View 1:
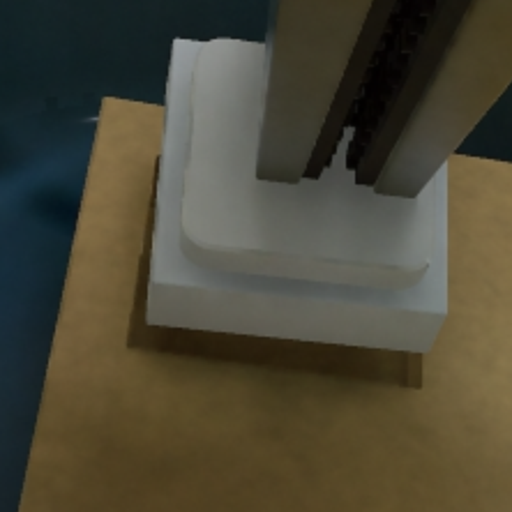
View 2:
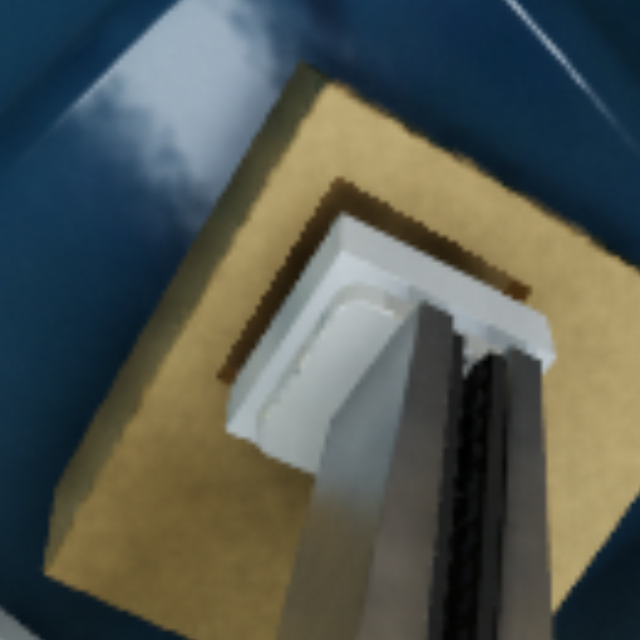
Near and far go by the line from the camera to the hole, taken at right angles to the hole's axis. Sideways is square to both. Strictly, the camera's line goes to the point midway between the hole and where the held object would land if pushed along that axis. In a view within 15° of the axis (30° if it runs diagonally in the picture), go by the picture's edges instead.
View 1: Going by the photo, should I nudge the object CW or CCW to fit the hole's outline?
Nudge it 3° CW.
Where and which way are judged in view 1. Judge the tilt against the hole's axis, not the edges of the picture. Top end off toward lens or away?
toward
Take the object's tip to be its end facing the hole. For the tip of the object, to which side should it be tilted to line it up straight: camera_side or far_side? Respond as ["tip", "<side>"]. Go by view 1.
["tip", "camera_side"]
